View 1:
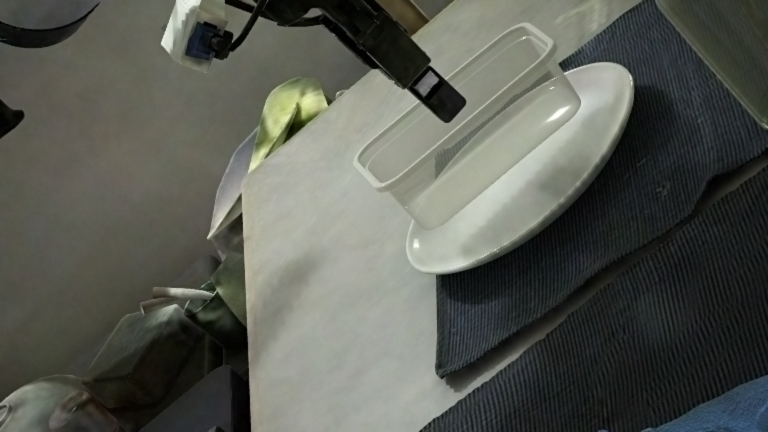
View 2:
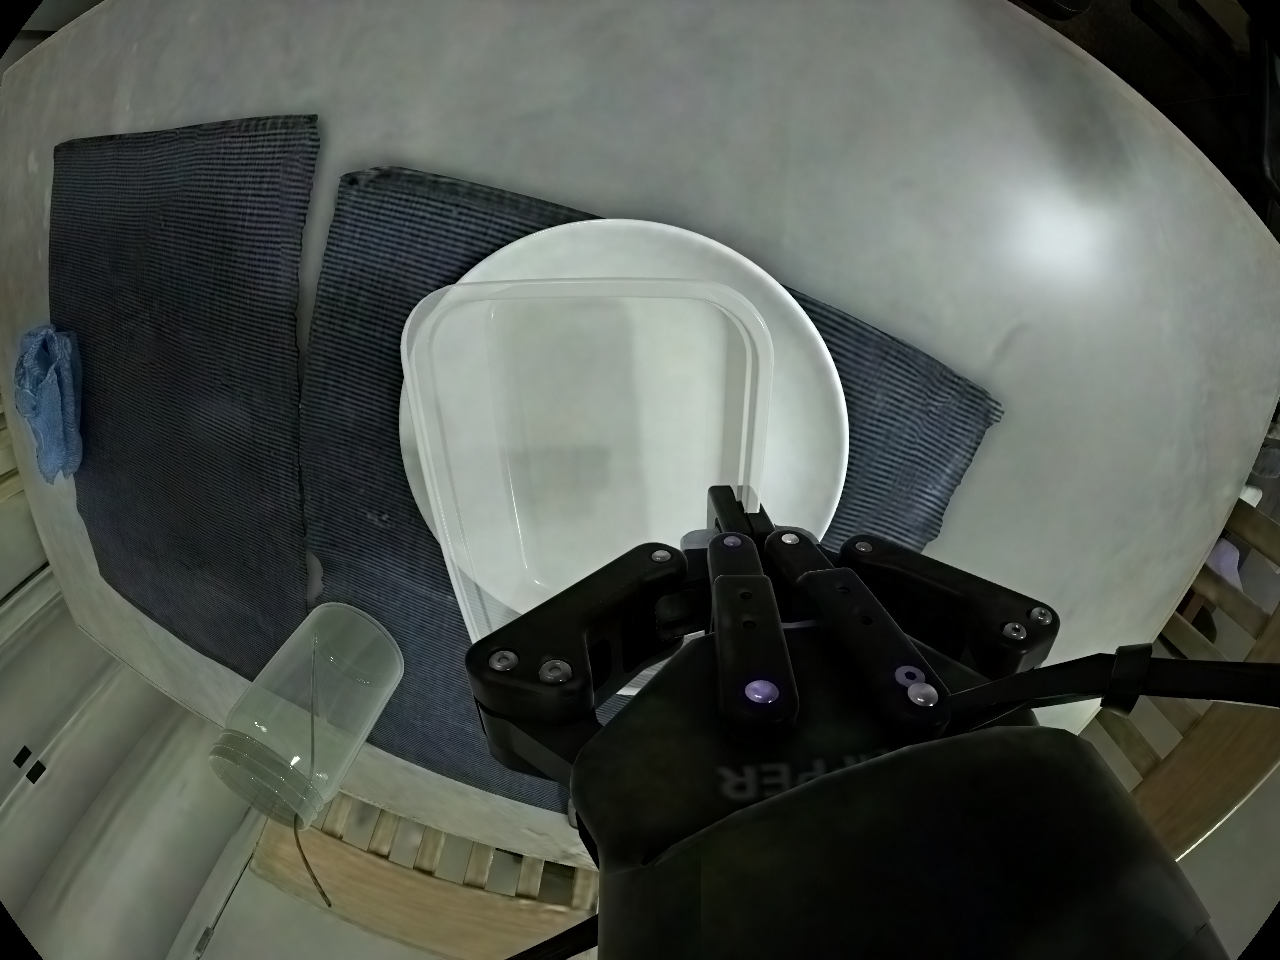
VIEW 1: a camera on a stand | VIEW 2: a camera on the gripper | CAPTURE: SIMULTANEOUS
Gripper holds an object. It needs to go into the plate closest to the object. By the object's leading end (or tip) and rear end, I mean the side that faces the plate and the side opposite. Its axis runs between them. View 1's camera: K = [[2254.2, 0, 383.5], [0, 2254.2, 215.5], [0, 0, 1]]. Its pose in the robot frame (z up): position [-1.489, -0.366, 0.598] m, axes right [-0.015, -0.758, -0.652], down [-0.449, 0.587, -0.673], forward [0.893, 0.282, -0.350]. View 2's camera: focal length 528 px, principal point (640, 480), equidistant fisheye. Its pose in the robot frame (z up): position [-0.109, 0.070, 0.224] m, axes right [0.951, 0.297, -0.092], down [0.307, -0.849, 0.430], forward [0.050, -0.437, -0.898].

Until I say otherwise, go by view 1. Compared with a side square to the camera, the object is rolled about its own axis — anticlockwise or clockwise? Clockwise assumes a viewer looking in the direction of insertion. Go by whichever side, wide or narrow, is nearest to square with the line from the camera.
anticlockwise
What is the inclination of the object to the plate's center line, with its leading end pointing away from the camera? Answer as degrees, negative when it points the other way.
-1
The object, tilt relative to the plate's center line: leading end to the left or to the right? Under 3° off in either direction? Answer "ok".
left
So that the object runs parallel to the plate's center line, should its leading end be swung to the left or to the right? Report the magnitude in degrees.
right, 5°
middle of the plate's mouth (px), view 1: (517, 164)
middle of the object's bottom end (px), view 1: (495, 157)
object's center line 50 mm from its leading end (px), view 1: (451, 102)
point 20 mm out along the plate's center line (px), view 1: (499, 144)
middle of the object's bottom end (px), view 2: (611, 463)
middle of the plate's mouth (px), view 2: (613, 467)
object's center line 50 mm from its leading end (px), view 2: (591, 543)
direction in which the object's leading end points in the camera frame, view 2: [0.08, -0.50, 0.86]
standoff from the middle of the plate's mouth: 15 mm
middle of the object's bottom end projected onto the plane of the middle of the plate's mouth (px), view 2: (616, 449)
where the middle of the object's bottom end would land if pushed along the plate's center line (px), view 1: (508, 172)
